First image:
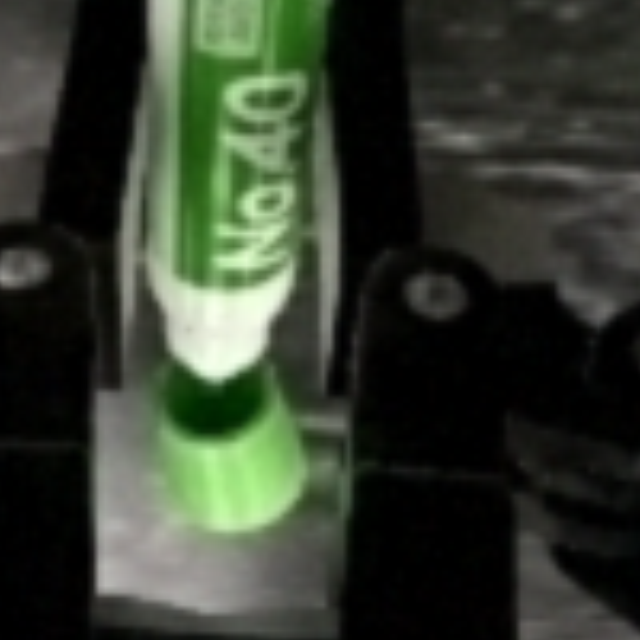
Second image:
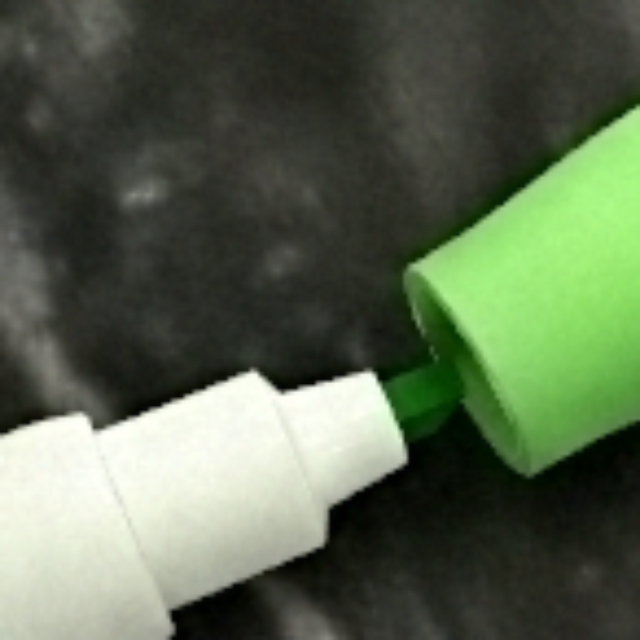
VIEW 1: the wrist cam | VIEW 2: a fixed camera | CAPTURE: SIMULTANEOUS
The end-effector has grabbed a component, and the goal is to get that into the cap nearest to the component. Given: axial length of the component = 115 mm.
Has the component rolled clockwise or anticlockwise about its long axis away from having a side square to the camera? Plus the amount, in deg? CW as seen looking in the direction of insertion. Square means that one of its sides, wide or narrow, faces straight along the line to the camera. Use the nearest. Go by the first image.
Unclear from this view: somewhere between 17° clockwise and 14° anticlockwise. I'd look again from closer, or from another side.

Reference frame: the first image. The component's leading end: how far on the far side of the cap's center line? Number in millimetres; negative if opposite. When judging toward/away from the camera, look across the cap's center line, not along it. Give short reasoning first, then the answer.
The first image: leading end at (213, 385), cap at (214, 390)
The second image: leading end at (460, 381), cap at (465, 373)
Let g be the gap along the axis, d the offset away from the first image's camera, and s the offset to the right in the first image
s ≈ 0.1 mm
In the first image it looks 0.7 mm out along the axis: 0.5 g + 0.86 d = 0.7
In the second image it looks 0.6 mm out along the axis: 0.99 g + 0.14 d + 0.1 s = 0.6
Solving: g = 0.5 mm, d = 0.5 mm
Final answer: 0.5

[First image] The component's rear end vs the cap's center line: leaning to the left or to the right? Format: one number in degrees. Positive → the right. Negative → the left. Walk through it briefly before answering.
Leading end at (213, 385)
50 mm back along its center line: (229, 149)
If it were straight, that would be at (155, 148)
The difference has a component of 71.3 px to the right
At about 9.69 px/mm, that's 71.3 / 9.69 = 7.4 mm
Its rear end leans asin(7.4 / 50) = 9° that way, so its leading end points to the left
Final answer: 9

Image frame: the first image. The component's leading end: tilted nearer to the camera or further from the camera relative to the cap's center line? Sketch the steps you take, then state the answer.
Leading end at (213, 385)
50 mm back along its center line: (229, 149)
If it were straight, that would be at (155, 148)
The difference has a component of 14.6 px nearer to the camera
At about 7.63 px/mm, that's 14.6 / 7.63 = 1.9 mm
Its rear end leans asin(1.9 / 50) = 2° that way, so its leading end points further from the camera
Final answer: Further
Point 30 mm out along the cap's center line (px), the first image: (181, 260)
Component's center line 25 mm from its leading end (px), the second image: (100, 529)
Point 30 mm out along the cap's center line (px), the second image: (61, 612)
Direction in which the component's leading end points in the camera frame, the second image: [0.92, -0.38, 0.06]
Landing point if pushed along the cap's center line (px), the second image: (466, 377)
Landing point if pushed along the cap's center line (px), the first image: (213, 386)

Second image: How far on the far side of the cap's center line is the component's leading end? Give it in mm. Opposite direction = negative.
0.5
